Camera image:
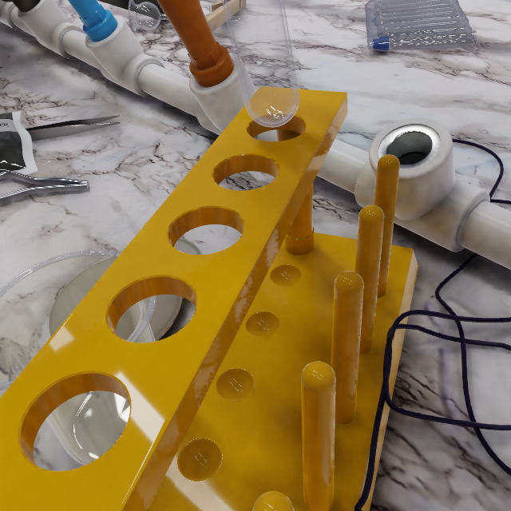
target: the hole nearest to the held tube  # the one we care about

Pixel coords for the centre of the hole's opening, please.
[276, 126]

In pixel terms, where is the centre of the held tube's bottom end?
[277, 125]

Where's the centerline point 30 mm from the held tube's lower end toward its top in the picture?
[260, 38]

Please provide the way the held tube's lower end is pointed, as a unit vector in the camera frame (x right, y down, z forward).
[0.21, 0.85, 0.49]

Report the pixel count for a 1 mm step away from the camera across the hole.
1.2

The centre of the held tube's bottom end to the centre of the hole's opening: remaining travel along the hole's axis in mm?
3.4 mm

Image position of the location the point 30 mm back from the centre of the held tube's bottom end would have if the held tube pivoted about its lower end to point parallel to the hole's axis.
[271, 41]

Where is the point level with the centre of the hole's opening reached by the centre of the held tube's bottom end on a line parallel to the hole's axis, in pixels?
[277, 134]

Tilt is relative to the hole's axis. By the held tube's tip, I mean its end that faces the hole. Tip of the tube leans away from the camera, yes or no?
No

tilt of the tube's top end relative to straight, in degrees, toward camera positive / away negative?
-11°

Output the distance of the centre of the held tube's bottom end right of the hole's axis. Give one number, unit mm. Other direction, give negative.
0.2

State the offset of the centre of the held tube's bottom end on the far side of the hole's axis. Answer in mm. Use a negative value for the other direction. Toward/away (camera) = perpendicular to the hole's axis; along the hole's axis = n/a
-5.9

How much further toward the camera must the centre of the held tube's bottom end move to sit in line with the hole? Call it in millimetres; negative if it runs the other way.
-5.9

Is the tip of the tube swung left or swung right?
It's swung right.
